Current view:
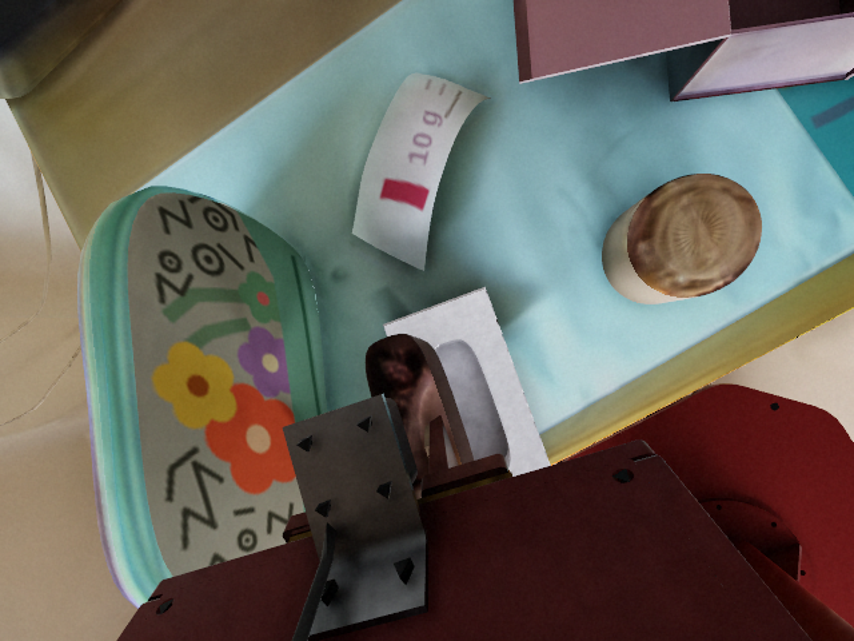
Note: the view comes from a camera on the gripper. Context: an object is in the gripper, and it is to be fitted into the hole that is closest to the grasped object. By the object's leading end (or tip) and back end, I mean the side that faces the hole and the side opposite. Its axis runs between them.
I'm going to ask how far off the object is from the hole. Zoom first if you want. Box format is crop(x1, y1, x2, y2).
crop(290, 260, 550, 520)
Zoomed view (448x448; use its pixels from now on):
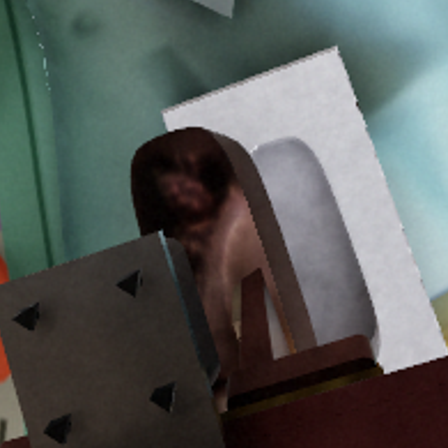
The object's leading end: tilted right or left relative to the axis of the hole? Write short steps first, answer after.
Leading end at (245,273)
30 mm back along its center line: (222,287)
If it were straight, that would be at (231,300)
The difference has a component of 9.2 px left
At about 4.0 px/mm, that's 9.2 / 4.0 = 2.3 mm
Its back end leans asin(2.3 / 30) = 4° that way, so its leading end points right
So: right
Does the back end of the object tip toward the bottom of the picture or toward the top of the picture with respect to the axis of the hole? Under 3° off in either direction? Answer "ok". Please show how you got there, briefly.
Leading end at (245,273)
30 mm back along its center line: (222,287)
If it were straight, that would be at (231,300)
The difference has a component of 13.1 px toward the top of the picture
At about 4.07 px/mm, that's 13.1 / 4.07 = 3.2 mm
Its back end leans asin(3.2 / 30) = 6° that way, so its leading end points toward the bottom of the picture
So: up
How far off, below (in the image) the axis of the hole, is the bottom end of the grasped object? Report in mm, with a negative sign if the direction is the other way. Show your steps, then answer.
Leading end at (245,273), hole at (310,256)
Gap along the axis ≈ 36.3 mm
Pushed straight in, it lands at (257,249)
Its miss has a component of 5.6 px toward the top of the picture
Scale that way ≈ 3.0 px/mm
Offset = 5.6 / 3.0 = 1.9 mm
So: -1.9
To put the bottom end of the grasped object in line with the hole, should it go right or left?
right
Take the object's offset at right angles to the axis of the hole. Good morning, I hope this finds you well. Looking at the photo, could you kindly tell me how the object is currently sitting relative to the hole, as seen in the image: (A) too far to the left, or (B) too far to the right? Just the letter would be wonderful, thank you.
A
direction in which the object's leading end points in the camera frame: [0.20, 0.11, 0.97]
